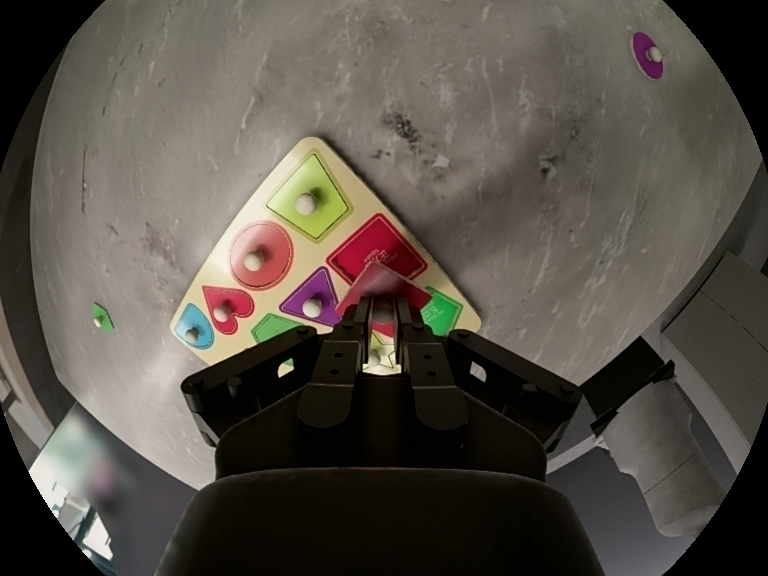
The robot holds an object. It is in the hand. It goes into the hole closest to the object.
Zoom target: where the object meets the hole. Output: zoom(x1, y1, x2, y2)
zoom(300, 120, 520, 340)
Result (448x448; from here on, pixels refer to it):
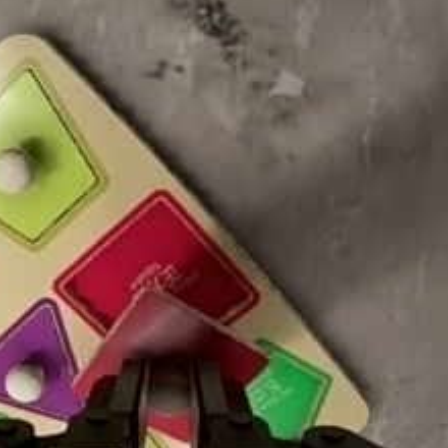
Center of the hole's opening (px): [156, 292]
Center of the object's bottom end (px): [169, 368]
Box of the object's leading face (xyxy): [71, 281, 272, 438]
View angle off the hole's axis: 24°
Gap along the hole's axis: 23.4 mm
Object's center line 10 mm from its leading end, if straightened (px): [169, 387]
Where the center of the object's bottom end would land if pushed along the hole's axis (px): [170, 331]
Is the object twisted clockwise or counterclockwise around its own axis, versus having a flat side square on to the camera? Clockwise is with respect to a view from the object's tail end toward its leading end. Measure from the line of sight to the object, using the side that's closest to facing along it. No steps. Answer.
Clockwise
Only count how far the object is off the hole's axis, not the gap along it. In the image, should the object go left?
Yes
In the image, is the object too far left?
No
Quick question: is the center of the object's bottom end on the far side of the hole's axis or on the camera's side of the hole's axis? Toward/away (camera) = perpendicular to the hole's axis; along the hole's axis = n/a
Far side
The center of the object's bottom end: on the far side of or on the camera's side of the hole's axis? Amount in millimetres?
13.6 mm to the far side
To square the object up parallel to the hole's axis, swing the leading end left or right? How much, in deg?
1° right
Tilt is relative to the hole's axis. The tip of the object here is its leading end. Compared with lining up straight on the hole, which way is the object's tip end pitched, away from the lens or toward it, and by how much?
Toward the lens, 9°
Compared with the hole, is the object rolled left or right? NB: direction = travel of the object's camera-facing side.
Left
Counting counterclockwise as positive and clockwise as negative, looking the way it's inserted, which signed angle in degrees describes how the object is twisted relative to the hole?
15°
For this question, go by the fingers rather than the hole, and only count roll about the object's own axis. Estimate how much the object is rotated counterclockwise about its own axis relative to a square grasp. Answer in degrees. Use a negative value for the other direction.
-32
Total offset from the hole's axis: 14.5 mm
